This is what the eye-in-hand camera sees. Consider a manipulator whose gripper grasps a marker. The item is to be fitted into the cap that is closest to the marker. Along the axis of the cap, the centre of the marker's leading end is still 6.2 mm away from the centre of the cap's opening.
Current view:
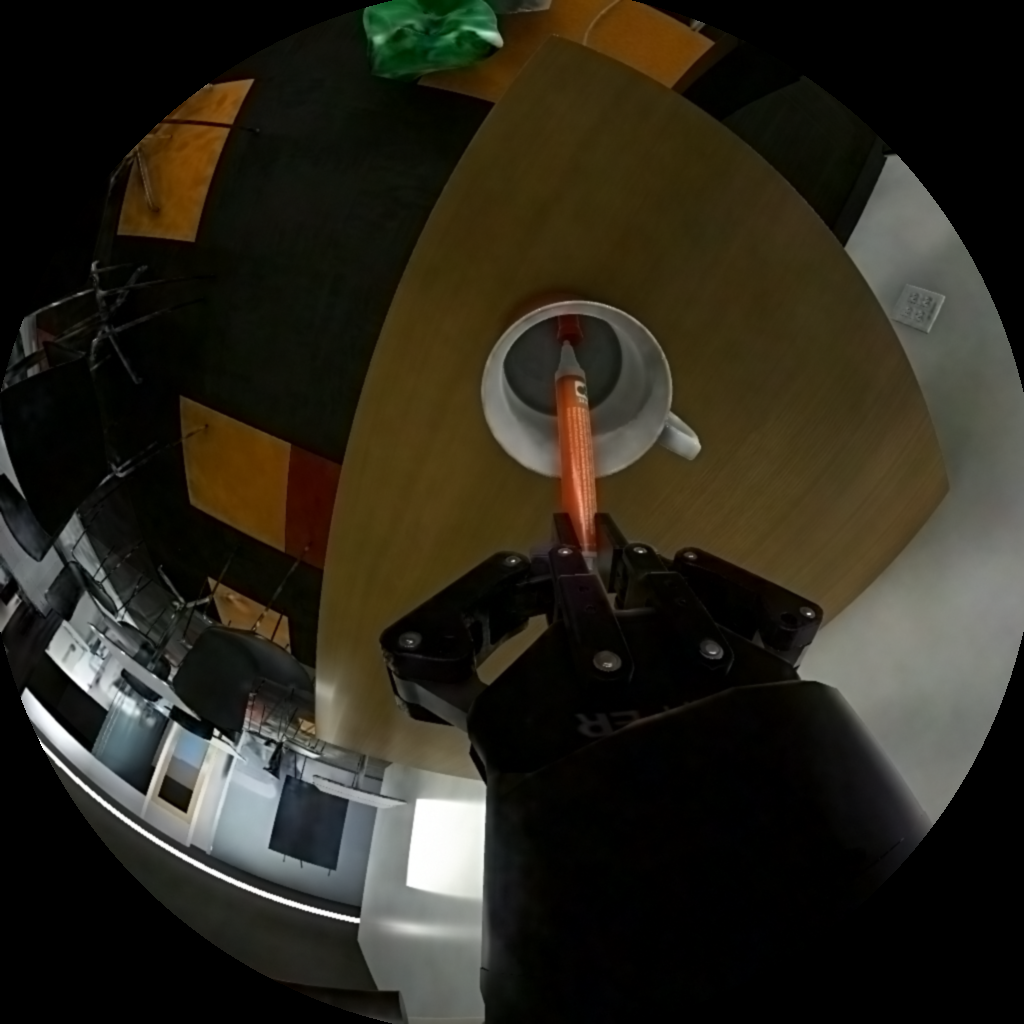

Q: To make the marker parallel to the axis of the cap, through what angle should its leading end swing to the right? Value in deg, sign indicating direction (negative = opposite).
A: +1
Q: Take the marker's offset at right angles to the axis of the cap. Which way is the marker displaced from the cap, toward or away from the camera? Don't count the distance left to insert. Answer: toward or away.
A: toward
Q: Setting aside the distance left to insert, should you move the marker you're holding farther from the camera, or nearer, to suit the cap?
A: Farther
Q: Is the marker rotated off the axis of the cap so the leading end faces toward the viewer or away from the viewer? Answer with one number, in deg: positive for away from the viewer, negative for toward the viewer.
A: +1
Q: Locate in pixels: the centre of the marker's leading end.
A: (566, 341)
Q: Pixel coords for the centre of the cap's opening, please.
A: (570, 339)
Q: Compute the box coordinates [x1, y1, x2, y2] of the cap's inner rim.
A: [559, 333, 580, 346]
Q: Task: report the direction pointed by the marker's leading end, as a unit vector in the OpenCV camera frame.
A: [0.00, -0.97, 0.24]
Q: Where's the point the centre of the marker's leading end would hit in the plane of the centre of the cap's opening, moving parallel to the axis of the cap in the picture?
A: (565, 333)
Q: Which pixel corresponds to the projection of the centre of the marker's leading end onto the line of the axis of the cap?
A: (571, 347)
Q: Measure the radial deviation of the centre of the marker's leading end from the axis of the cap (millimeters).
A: 7
